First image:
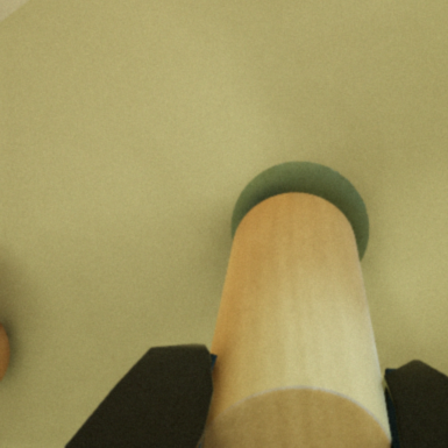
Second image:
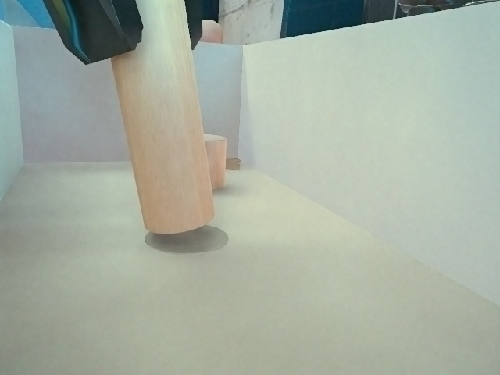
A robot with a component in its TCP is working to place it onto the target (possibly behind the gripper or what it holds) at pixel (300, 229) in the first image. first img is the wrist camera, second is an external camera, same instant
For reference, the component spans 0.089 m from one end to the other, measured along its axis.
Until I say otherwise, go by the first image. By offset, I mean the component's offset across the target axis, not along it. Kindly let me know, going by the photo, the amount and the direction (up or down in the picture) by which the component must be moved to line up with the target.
Up, 3.6 mm

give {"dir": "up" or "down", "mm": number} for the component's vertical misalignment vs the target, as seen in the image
{"dir": "down", "mm": 3.6}

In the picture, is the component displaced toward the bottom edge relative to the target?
Yes

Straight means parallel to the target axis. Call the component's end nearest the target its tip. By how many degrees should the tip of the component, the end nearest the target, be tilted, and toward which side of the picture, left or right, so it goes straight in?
6° to the right

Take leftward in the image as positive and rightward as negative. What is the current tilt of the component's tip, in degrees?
6°

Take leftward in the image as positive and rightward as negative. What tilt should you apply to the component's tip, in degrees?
-6°

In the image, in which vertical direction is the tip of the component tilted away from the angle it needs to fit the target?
Up

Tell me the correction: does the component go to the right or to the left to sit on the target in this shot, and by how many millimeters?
To the right, 0.6 millimeters

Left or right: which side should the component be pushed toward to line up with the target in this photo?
right

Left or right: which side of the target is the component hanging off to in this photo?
left
